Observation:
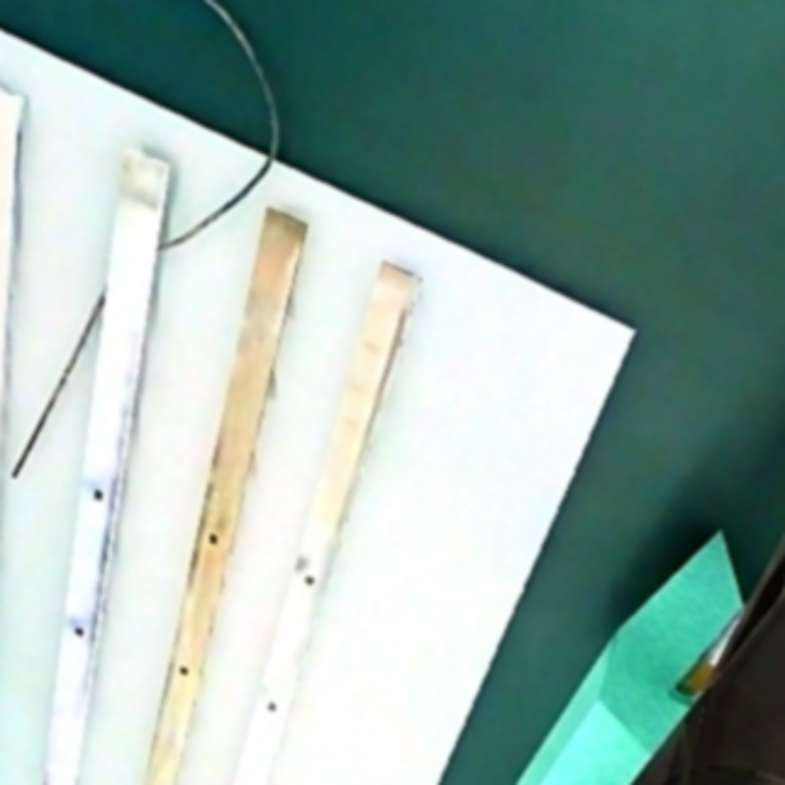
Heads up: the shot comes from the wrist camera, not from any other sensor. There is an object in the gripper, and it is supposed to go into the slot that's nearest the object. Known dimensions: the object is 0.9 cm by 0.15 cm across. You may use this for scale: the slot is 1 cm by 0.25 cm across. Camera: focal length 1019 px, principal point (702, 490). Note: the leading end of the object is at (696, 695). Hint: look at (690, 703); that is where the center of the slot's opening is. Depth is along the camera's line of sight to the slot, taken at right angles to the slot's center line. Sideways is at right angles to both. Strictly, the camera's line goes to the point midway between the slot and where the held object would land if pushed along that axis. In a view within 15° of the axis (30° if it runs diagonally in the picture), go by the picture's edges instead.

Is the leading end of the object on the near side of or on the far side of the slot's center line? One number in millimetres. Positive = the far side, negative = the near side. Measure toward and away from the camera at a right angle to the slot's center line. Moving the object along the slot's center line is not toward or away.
0
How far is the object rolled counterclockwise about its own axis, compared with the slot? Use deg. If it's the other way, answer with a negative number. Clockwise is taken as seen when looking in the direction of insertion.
+2
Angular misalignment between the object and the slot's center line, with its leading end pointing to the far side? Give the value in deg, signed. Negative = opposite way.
+18
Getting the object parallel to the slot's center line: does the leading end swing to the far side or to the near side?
near side
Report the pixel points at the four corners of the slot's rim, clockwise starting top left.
(669, 688), (714, 710), (712, 719), (667, 697)
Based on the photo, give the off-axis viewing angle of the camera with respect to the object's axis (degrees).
34°
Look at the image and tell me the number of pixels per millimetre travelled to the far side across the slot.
3.3
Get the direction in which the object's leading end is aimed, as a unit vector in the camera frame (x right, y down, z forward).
[-0.39, 0.56, 0.73]
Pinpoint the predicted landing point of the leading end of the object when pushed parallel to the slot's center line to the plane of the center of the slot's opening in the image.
(690, 702)
